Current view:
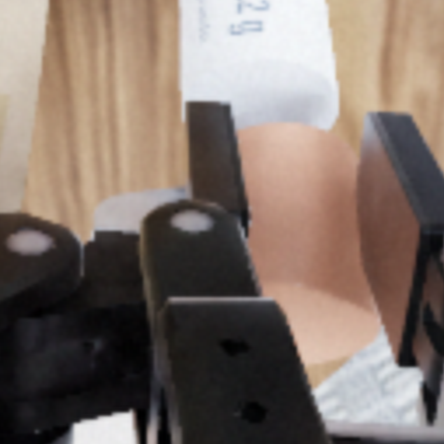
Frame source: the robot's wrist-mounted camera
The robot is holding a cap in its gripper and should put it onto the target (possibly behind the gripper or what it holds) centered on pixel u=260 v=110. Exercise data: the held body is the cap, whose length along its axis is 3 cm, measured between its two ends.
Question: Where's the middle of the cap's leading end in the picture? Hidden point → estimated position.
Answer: (277, 172)
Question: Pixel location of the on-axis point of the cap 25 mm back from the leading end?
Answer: (286, 304)
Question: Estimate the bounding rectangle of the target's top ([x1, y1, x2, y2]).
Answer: [182, 58, 339, 159]
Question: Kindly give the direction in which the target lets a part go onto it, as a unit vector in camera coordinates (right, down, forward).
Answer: [0.01, -0.73, 0.68]
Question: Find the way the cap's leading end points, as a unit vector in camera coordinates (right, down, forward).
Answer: [0.02, -0.74, 0.68]
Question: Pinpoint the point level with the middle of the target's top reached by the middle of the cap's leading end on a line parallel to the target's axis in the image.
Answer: (274, 134)
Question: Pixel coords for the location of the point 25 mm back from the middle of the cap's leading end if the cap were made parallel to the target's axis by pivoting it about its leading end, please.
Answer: (288, 303)
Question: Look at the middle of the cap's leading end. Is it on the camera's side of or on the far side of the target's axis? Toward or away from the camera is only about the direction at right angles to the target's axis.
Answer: Far side
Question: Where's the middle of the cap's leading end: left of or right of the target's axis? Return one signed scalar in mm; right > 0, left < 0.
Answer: 2
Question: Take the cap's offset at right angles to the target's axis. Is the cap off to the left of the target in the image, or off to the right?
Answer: It's off to the right.
